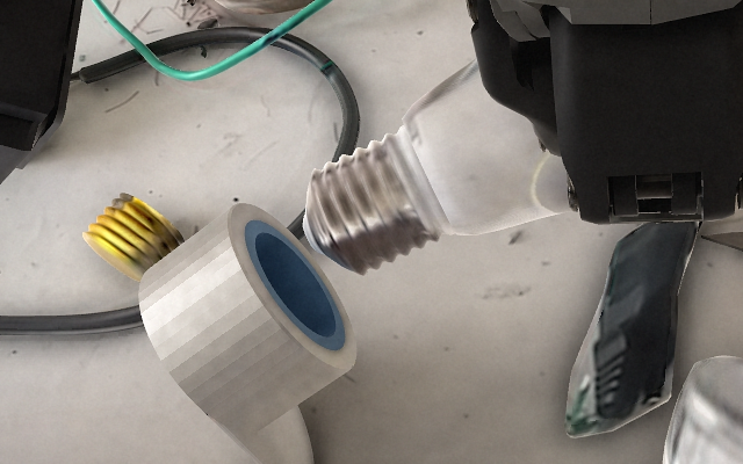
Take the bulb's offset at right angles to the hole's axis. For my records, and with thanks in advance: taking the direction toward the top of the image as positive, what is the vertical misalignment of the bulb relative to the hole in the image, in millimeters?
+7.3 mm
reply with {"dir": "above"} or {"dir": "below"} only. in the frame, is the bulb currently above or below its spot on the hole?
{"dir": "above"}
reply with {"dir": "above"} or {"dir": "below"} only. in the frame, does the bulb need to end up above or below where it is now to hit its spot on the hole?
{"dir": "below"}
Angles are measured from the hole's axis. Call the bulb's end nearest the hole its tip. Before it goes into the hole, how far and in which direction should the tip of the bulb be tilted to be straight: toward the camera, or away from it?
6.4° away from the camera
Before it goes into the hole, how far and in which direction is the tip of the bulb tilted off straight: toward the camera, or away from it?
6.4° toward the camera
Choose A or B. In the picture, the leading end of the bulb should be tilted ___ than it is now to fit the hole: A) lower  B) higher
A
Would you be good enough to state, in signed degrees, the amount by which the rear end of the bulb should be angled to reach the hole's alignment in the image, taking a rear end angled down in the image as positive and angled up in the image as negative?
-10.1°
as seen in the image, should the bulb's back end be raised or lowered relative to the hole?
it should be raised.
